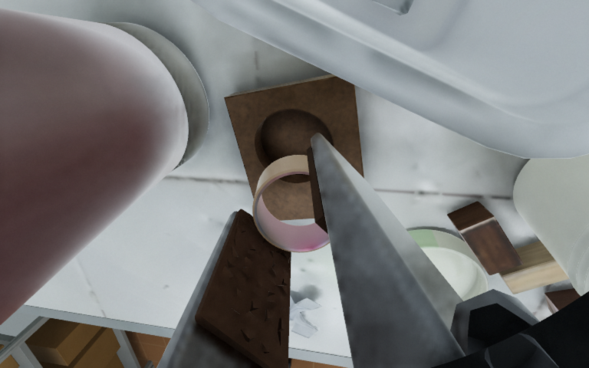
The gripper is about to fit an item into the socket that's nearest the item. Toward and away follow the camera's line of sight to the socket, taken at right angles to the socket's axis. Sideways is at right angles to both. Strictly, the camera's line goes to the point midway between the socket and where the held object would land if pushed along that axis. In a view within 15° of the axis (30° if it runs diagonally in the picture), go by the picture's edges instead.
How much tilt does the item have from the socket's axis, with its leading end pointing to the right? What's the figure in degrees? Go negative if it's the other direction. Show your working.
Leading end at (299, 192)
10 mm back along its center line: (299, 204)
If it were straight, that would be at (294, 206)
The difference has a component of 3.4 px to the right
At about 2.84 px/mm, that's 3.4 / 2.84 = 1.2 mm
Its tail end leans asin(1.2 / 10) = 7° that way, so its leading end points to the left
Final answer: -7
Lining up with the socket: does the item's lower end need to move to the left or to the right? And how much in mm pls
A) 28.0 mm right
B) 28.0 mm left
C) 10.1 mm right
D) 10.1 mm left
D
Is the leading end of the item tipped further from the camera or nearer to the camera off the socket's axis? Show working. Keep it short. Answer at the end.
Leading end at (299, 192)
10 mm back along its center line: (299, 204)
If it were straight, that would be at (294, 206)
The difference has a component of 3.5 px nearer to the camera
At about 2.4 px/mm, that's 3.5 / 2.4 = 1.5 mm
Its tail end leans asin(1.5 / 10) = 9° that way, so its leading end points further from the camera
Final answer: Further
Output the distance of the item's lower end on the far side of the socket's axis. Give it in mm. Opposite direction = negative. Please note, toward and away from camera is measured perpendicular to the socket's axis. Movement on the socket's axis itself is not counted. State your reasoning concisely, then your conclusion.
Leading end at (299, 192), socket at (293, 147)
Gap along the axis ≈ 29.6 mm
Pushed straight in, it lands at (309, 163)
Its miss has a component of 7.7 px further from the camera
Scale that way ≈ 1.96 px/mm
Offset = 7.7 / 1.96 = 3.9 mm
Final answer: 3.9
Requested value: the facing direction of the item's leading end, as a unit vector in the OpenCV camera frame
[0.02, -0.37, 0.93]
